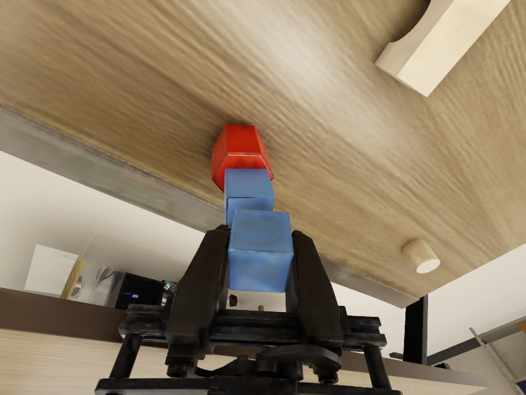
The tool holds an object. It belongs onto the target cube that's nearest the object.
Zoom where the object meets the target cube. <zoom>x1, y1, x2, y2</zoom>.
<zoom>200, 190, 320, 310</zoom>
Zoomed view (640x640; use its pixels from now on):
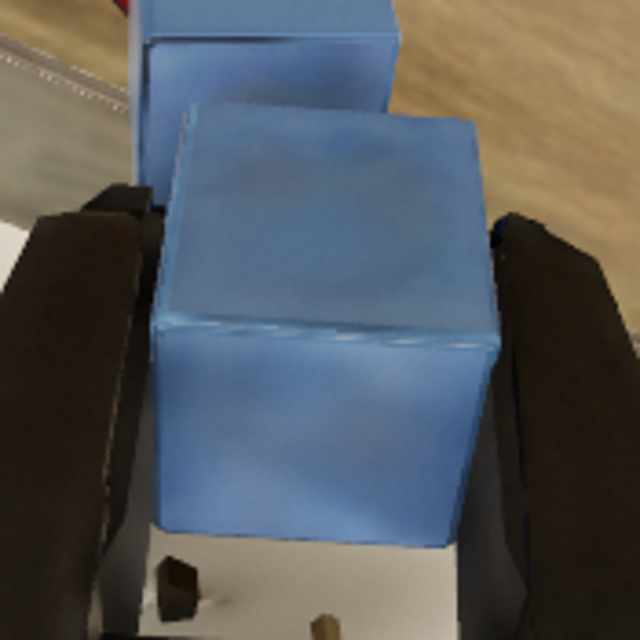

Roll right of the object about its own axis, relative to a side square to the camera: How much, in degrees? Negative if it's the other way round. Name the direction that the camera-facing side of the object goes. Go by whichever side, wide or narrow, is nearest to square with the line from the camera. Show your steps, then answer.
Across its leading end, its midline runs from [182, 208] to [458, 227]
Square to the camera, that would run from [182, 214] to [459, 221]
So it's rolled about 3° right
So: 3

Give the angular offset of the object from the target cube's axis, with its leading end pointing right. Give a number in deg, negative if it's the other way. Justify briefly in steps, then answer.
Leading end at [320, 218]
20 mm back along its center line: [316, 363]
If it were straight, that would be at [347, 373]
The difference has a component of 29.4 px left
At about 10.56 px/mm, that's 29.4 / 10.56 = 2.8 mm
Its tail end leans asin(2.8 / 20) = 8° that way, so its leading end points right
So: 8

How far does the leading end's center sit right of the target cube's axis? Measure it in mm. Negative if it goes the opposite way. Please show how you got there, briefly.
Leading end at [320, 218], target cube at [263, 137]
Gap along the axis ≈ 12.7 mm
Pushed straight on, it lands at [306, 135]
Its miss has a component of 42.8 px right
Scale that way ≈ 8.86 px/mm
Offset = 42.8 / 8.86 = 4.8 mm
So: 4.8

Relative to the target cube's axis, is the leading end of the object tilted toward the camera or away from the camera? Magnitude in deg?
away, 6 deg

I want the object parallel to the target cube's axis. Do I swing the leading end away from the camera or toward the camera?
toward

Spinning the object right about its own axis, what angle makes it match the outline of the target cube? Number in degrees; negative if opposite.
2

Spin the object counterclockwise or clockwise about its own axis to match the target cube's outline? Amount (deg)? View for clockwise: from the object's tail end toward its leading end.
clockwise, 2 deg
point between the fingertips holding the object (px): [320, 284]
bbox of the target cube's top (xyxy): [134, 35, 405, 231]
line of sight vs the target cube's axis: 45 deg
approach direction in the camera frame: [-0.14, -0.64, 0.75]
